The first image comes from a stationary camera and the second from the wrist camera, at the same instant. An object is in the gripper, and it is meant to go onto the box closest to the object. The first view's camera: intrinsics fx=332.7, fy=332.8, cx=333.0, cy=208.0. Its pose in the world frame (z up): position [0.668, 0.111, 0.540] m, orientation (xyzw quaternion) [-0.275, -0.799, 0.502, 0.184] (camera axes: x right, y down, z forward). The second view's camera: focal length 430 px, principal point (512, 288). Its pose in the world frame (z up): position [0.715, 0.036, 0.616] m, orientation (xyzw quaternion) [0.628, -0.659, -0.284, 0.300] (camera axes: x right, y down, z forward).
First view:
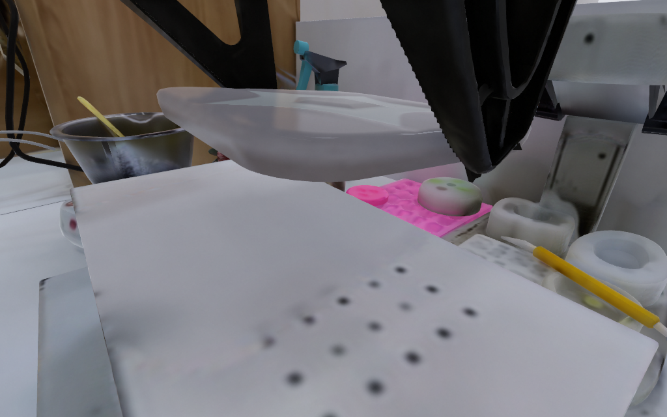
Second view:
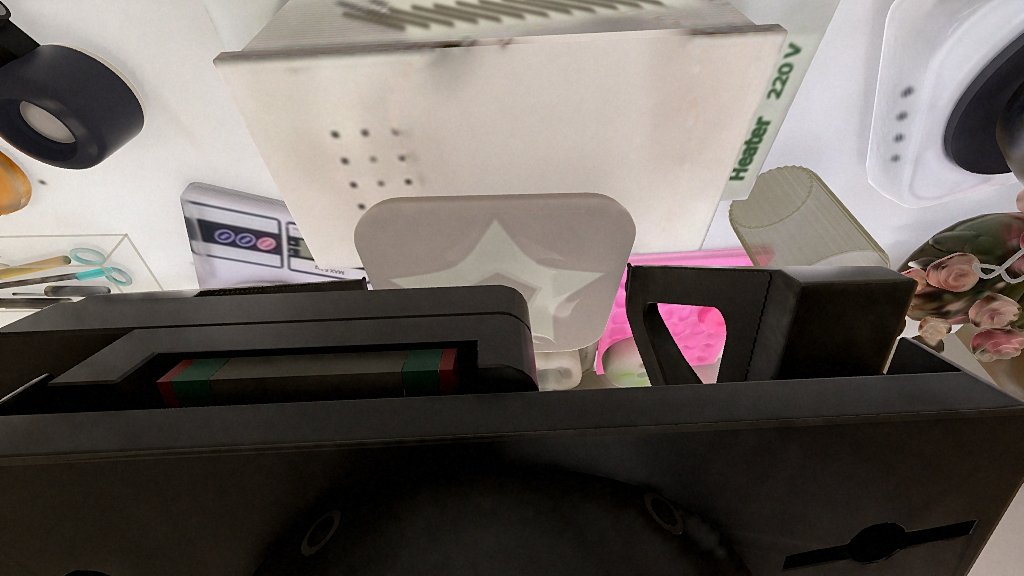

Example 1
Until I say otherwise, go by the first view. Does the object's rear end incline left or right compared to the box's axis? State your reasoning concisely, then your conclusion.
Leading end at (333, 128)
10 mm back along its center line: (336, 89)
If it were straight, that would be at (334, 89)
The difference has a component of 2.3 px right
At about 3.86 px/mm, that's 2.3 / 3.86 = 0.6 mm
Its rear end leans asin(0.6 / 10) = 3° that way, so its leading end points left
Answer: right
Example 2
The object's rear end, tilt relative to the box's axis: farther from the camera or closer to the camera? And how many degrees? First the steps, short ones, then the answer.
If it were straight, the object would be seen about 78° from end-on
It's seen about 81° from end-on
Its rear end leans 81 - 78 = 3° farther from the camera, so its leading end points closer to the camera
Answer: 3° farther
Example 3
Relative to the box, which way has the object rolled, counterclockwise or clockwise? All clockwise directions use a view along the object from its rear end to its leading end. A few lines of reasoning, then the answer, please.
Across its leading end, its midline runs from (191, 135) to (421, 123)
Matched to the box, that would run from (193, 136) to (419, 123)
So it's rolled about 2° clockwise
Answer: clockwise
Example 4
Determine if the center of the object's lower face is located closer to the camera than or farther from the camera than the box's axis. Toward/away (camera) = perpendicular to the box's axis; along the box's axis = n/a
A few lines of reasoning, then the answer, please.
The first view: leading end at (333, 128), box at (265, 238)
The second view: leading end at (497, 281), box at (506, 175)
Let g be the gap along the axis, d the offset away from the first view's camera, and s the offset to the right in the first view
s ≈ 19.6 mm
In the first view it looks 27.9 mm out along the axis: 0.87 g + 0.5 d - 0.06 s = 27.9
In the second view it looks -4.5 mm across the axis (right is positive): 0.84 d - 0.54 s = -4.5
Solving: g = 29.3 mm, d = 7.2 mm
Answer: farther
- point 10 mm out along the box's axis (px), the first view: (262, 206)
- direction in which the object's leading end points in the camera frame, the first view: [-0.07, 0.92, 0.39]
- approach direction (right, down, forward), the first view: [-0.02, 0.90, 0.43]
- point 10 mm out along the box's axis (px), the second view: (507, 193)
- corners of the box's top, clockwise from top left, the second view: (205, 57), (793, 28), (701, 251), (319, 270)
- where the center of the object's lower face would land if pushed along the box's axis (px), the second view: (496, 222)
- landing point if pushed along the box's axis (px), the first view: (332, 224)
